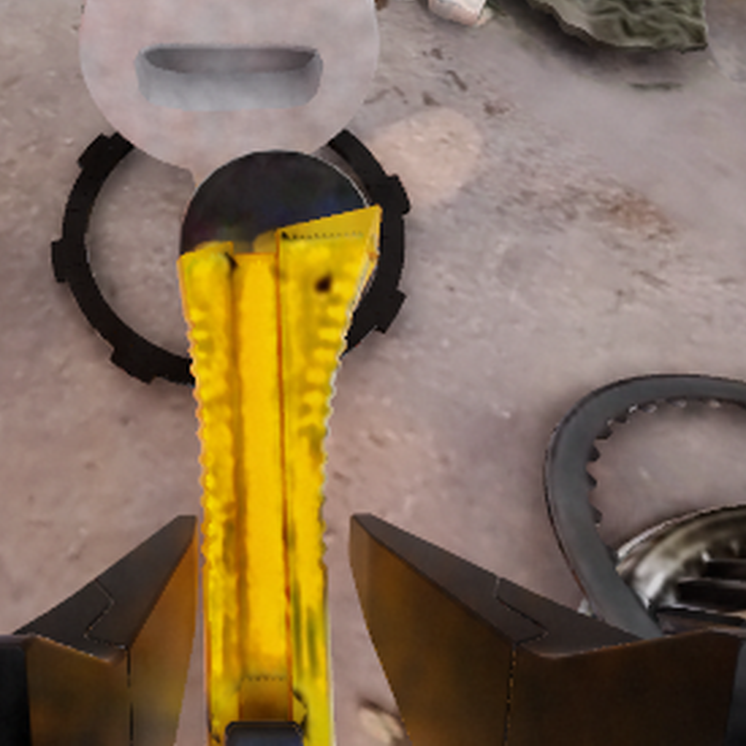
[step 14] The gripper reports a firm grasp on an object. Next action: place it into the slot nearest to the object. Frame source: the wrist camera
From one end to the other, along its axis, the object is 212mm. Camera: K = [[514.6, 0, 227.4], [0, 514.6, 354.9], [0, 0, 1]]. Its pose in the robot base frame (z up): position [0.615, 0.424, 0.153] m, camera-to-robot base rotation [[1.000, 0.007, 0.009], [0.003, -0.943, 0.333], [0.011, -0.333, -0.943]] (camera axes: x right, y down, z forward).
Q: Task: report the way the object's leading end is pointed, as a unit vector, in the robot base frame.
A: [-0.02, 0.98, 0.18]
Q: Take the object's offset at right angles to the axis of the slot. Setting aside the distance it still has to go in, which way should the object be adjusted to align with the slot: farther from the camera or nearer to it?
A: Nearer
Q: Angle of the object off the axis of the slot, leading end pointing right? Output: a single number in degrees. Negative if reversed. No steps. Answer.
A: 0
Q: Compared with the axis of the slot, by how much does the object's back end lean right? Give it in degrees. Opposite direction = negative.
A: 0
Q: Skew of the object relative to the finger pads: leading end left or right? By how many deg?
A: 0°
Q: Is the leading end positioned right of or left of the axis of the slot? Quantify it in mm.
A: right, 10 mm
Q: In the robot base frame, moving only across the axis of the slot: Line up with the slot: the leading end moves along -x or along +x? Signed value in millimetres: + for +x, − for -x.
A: -10
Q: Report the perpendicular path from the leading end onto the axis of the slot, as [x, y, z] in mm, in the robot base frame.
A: [-10.2, 0.0, 1.3]
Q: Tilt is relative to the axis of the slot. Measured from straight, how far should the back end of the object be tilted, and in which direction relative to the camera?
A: 10°, toward the camera
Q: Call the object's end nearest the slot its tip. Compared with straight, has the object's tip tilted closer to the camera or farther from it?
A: Closer to the camera.
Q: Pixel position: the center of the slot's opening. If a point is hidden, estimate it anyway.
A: (228, 80)
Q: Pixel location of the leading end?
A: (273, 156)
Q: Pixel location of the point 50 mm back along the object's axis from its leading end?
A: (279, 377)
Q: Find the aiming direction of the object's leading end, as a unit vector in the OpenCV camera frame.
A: [-0.01, -0.99, 0.16]
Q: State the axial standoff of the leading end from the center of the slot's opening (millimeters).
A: 21 mm
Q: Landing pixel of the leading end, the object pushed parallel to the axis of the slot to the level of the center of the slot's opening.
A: (271, 85)
